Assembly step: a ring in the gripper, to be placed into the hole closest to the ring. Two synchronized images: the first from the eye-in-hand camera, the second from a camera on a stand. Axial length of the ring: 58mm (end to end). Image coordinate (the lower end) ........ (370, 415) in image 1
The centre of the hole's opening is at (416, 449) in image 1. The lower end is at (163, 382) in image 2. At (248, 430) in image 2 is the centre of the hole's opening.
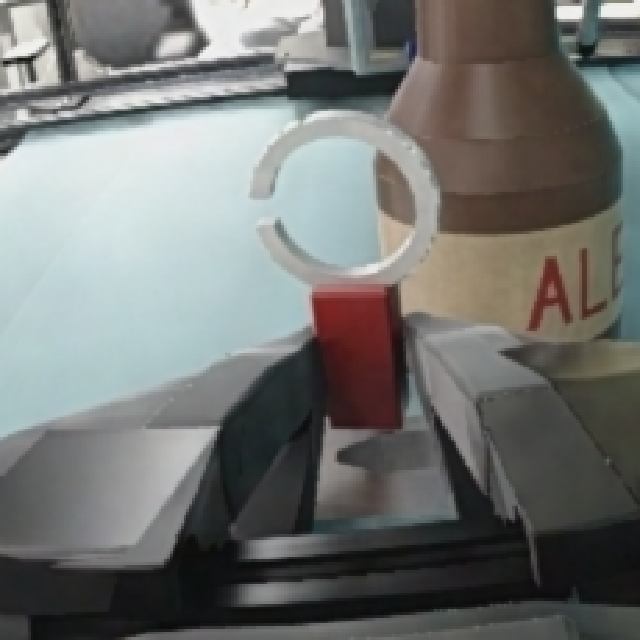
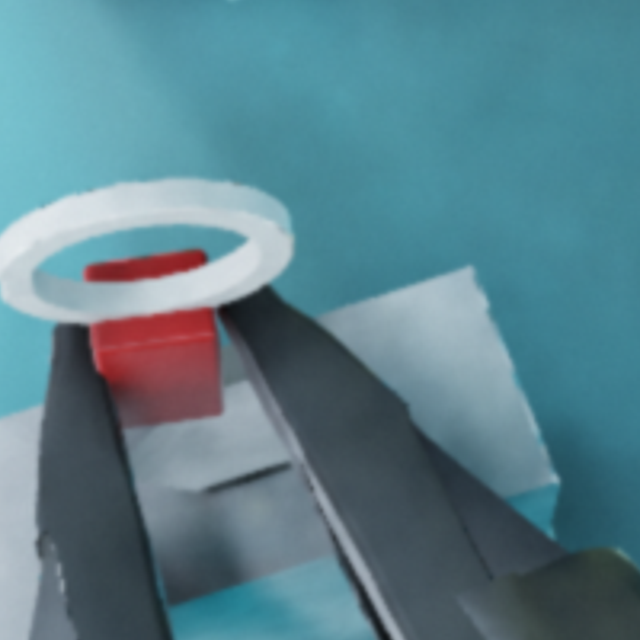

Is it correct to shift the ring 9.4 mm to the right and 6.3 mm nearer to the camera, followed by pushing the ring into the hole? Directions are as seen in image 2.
Yes. It's already straight, so go ahead.
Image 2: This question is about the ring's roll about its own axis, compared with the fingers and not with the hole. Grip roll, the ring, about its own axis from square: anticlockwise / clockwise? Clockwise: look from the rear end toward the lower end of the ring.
clockwise
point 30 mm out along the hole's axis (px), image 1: (402, 300)
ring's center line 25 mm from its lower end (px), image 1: (355, 296)
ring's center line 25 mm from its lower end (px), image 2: (151, 309)
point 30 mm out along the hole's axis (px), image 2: (241, 340)
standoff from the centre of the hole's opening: 2.8 mm
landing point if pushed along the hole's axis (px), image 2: (164, 390)
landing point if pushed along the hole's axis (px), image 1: (372, 428)
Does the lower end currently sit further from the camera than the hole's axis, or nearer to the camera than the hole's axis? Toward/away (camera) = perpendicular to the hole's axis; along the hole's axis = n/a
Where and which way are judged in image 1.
further
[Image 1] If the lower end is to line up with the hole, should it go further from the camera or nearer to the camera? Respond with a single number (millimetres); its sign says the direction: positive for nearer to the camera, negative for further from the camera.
8.3
